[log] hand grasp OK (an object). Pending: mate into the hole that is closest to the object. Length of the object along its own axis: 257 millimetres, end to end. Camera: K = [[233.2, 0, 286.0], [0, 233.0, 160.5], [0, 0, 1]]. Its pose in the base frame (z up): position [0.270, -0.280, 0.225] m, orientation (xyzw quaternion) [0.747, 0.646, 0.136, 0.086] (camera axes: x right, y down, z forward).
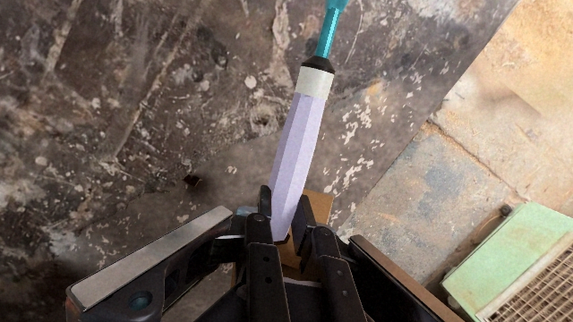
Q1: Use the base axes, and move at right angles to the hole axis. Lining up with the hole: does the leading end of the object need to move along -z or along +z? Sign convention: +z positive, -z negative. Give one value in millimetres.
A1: -3.5
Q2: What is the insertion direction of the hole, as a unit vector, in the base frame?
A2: [0.96, -0.28, 0.00]
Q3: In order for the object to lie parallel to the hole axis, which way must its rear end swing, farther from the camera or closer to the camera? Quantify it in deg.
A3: 0°
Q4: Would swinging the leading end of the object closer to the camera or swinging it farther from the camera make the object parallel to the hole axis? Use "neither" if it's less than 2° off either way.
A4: neither
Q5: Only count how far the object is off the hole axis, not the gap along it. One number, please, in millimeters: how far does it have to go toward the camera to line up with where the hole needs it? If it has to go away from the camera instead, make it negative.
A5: -3.6 mm
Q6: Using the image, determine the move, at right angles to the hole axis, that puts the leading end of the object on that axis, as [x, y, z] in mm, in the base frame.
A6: [0.3, 0.9, -3.5]
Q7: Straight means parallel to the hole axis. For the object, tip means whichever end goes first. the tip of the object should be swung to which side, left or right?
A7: right
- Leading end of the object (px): [273, 232]
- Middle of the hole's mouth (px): [273, 234]
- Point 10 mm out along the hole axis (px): [275, 222]
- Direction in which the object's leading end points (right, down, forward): [-0.24, 0.92, 0.29]
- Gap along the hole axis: 4.5 mm
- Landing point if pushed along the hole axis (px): [272, 237]
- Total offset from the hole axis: 3.7 mm
